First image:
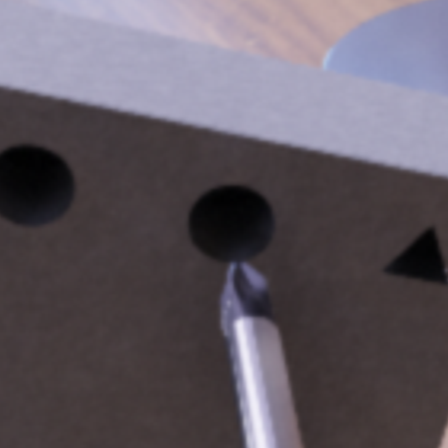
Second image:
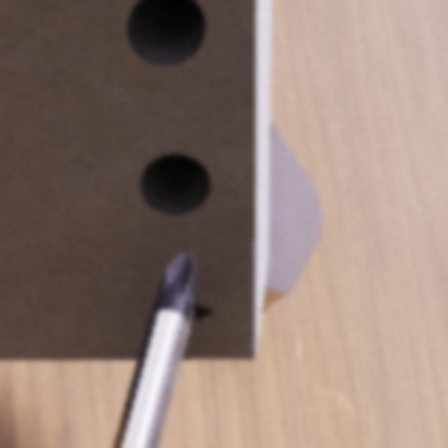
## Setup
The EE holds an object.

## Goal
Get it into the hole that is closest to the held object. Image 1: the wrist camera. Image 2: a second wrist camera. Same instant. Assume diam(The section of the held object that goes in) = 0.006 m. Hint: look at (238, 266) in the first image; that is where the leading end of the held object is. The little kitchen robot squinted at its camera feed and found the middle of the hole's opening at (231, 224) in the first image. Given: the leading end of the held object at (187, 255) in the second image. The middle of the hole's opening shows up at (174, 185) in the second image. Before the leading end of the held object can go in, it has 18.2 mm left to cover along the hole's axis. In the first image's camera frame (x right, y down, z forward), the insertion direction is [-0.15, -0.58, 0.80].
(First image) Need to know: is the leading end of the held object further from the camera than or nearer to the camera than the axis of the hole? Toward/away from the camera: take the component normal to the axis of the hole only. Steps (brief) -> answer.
The first image: leading end at (238, 266), hole at (231, 224)
The second image: leading end at (187, 255), hole at (174, 185)
Let g be the gap along the axis, d the offset away from the first image's camera, and s the offset to the right in the first image
s ≈ 0.3 mm
In the first image it looks 4.9 mm out along the axis: 0.47 g + 0.88 d = 4.9
In the second image it looks 3.7 mm across the axis (right is positive): -0.87 d + 0.5 s = 3.7
Solving: g = 18.1 mm, d = -4.1 mm
Answer: nearer
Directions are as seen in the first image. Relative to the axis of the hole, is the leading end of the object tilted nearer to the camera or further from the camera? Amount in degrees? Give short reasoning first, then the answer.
Leading end at (238, 266)
20 mm back along its center line: (257, 371)
If it were straight, that would be at (248, 357)
The difference has a component of 15.8 px further from the camera
At about 7.86 px/mm, that's 15.8 / 7.86 = 2.0 mm
Its back end leans asin(2.0 / 20) = 6° that way, so its leading end points nearer to the camera
Answer: 6° nearer
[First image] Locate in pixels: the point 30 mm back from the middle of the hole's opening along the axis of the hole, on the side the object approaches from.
(245, 350)
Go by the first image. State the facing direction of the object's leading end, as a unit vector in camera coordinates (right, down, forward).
[-0.19, -0.66, 0.73]
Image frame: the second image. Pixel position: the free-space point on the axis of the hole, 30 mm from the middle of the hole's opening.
(150, 316)
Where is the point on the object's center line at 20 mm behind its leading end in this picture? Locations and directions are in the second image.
(160, 357)
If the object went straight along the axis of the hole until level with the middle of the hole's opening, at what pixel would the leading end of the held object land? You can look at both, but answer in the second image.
(201, 178)
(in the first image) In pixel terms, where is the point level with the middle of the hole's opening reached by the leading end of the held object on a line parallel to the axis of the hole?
(230, 194)
